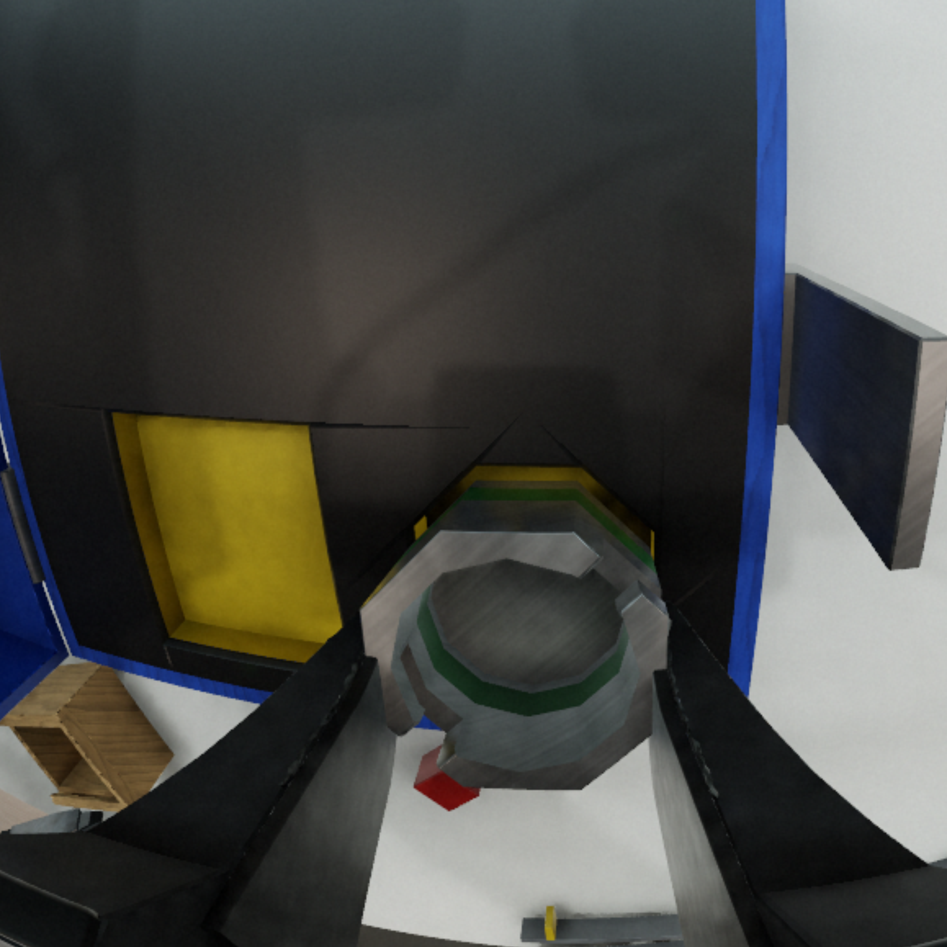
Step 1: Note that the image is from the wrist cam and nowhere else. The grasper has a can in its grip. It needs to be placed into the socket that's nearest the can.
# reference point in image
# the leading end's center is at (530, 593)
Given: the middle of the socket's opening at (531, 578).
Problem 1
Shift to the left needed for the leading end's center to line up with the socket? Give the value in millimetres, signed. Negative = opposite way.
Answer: 0.3
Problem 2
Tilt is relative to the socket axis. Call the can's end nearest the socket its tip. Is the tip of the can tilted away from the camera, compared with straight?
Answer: Yes
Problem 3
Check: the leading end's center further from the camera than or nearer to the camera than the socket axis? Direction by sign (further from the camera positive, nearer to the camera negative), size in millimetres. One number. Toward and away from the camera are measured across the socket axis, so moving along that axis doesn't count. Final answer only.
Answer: 0.1
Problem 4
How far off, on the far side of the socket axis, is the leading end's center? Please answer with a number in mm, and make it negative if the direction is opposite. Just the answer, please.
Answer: 0.1
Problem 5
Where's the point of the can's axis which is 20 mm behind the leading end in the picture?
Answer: (519, 642)
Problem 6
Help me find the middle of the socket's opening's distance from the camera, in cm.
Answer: 12.9 cm
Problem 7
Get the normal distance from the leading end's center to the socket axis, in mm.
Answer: 0.3 mm
